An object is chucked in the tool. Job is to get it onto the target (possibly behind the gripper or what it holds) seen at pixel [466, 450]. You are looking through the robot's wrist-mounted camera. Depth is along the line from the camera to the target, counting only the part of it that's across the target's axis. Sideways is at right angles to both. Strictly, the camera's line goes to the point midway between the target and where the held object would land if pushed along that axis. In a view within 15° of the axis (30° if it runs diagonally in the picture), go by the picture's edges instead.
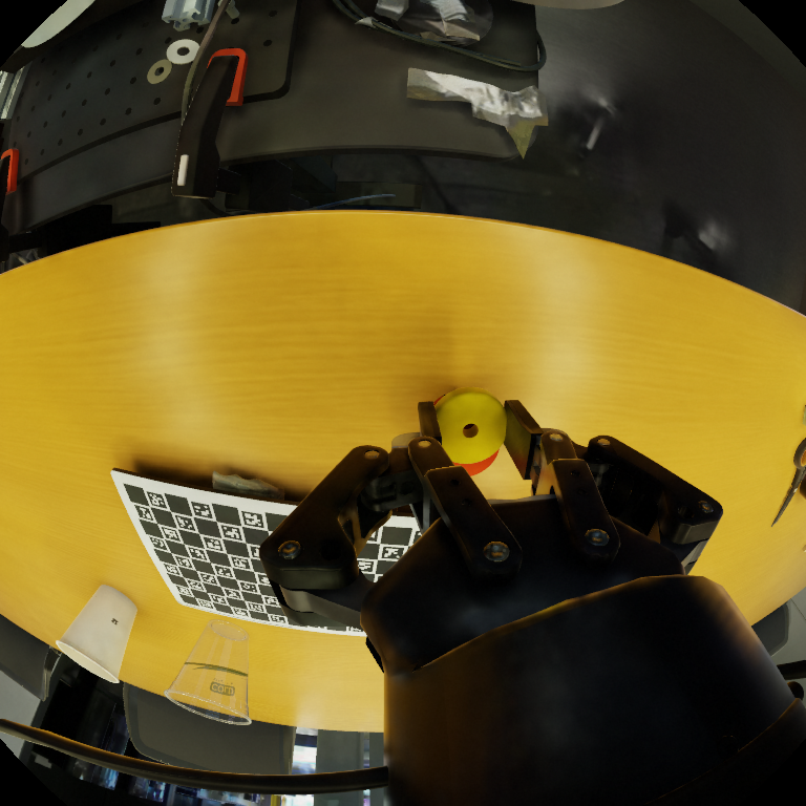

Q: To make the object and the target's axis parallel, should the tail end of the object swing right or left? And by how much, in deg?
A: 0°
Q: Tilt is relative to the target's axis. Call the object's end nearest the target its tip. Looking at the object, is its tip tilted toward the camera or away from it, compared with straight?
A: away
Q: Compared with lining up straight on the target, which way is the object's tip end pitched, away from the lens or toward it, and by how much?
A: Away from the lens, 3°
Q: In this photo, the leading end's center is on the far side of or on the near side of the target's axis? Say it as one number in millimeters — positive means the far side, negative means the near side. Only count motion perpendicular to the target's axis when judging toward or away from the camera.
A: -18
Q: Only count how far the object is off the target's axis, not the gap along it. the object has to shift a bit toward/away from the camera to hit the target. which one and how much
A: away, 18 mm
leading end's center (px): (467, 422)
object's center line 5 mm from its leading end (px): (468, 426)
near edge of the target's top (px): (454, 421)
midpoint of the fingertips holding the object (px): (467, 419)
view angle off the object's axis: 28°
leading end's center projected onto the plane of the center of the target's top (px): (465, 418)
